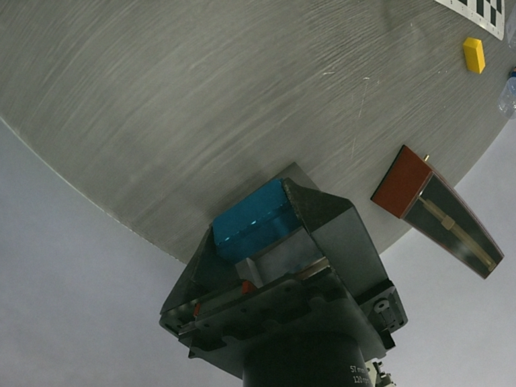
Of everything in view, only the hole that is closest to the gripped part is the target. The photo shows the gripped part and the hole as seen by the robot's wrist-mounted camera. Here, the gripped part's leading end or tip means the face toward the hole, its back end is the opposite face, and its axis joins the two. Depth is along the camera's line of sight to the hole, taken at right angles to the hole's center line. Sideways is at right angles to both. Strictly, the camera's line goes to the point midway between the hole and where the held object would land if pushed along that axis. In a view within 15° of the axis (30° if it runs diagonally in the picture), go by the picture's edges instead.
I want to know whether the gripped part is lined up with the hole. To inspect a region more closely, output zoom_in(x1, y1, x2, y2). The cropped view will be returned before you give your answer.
zoom_in(190, 150, 350, 310)
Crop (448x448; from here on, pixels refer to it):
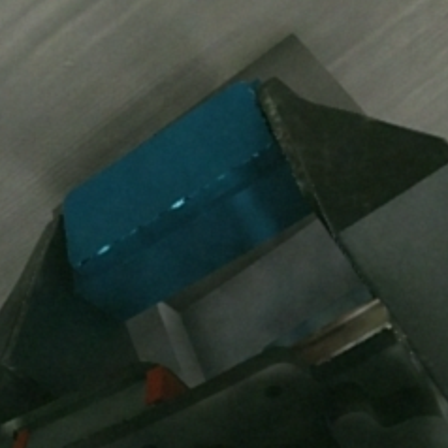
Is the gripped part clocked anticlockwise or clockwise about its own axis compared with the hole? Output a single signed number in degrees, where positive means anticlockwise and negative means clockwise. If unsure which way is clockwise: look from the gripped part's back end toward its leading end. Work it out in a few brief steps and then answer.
Across its leading end, its midline runs from (114, 278) to (310, 158)
Matched to the hole, that would run from (115, 286) to (306, 151)
So it's rolled about 6° clockwise
Final answer: -6
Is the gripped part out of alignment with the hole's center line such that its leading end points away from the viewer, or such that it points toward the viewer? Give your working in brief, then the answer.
If it were straight, the gripped part would be seen about 43° from end-on
It's seen about 46° from end-on
Its back end leans 46 - 43 = 3° away from the viewer, so its leading end points toward the viewer
Final answer: toward
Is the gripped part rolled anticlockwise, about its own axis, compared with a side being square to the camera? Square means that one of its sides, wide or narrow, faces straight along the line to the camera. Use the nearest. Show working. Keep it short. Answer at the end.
Across its leading end, its midline runs from (114, 278) to (310, 158)
Square to the camera, that would run from (125, 306) to (290, 135)
So it's rolled about 21° clockwise
Final answer: no
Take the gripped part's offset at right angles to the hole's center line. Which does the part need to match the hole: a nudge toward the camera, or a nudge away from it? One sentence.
It needs a nudge toward the camera.
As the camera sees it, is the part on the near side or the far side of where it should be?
the far side
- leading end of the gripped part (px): (208, 222)
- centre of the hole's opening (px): (268, 277)
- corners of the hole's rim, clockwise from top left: (153, 295), (340, 165), (403, 251), (190, 392)
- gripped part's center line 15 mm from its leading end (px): (177, 192)
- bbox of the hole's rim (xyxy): [153, 165, 403, 392]
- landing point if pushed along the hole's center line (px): (241, 252)
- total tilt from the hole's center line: 3°
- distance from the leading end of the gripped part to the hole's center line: 13.2 mm
